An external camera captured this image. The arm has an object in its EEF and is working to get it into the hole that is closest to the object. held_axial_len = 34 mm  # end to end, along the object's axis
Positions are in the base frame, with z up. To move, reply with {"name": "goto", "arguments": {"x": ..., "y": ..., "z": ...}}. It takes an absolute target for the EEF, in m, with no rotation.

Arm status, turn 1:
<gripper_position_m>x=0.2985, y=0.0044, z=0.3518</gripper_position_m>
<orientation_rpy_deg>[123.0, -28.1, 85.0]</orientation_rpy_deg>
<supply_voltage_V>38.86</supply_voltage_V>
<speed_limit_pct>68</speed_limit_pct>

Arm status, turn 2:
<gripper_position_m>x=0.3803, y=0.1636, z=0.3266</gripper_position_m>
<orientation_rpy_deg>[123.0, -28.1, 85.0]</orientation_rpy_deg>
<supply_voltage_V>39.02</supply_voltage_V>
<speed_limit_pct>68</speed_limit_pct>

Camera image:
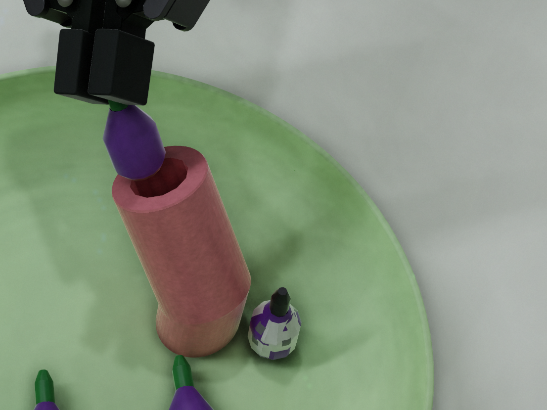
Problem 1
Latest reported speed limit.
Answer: 68%

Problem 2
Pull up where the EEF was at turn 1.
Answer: x=0.2985, y=0.0044, z=0.3518
